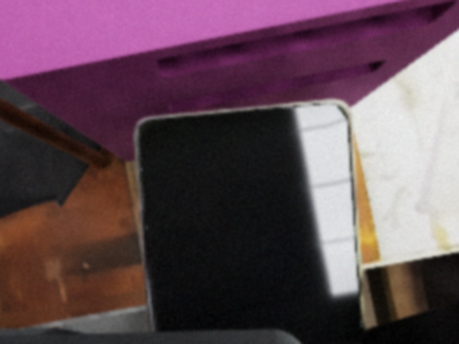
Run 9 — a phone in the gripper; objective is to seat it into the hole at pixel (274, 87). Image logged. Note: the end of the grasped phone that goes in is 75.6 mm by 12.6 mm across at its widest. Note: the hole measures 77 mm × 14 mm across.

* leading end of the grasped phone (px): (236, 108)
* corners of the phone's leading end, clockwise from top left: (135, 116), (343, 95), (335, 101), (144, 120)
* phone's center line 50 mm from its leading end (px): (247, 248)
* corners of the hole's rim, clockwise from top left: (167, 102), (389, 58), (372, 73), (170, 112)
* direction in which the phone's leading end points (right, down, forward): [-0.08, -1.00, -0.03]
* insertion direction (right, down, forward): [-0.19, -0.98, 0.07]
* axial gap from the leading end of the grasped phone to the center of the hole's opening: 5.5 mm
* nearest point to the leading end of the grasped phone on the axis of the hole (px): (277, 102)
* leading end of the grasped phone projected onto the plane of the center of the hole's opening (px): (233, 93)
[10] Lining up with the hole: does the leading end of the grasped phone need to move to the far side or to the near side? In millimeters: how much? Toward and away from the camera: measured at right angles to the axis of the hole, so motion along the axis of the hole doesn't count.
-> Hard to tell from this view: probably between 2.0 mm to the far side and 12.0 mm to the far side. I'd look again from closer, or from another side.
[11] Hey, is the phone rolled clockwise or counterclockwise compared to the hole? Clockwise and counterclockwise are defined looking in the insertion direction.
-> counterclockwise
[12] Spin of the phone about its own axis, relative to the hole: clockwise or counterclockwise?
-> counterclockwise
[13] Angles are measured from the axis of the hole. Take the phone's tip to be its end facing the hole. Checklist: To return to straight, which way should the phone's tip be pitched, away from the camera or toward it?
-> The tip should be pitched 5° away from the camera.
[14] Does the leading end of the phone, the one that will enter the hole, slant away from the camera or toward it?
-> toward
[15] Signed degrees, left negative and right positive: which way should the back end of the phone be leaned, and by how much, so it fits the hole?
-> +7°
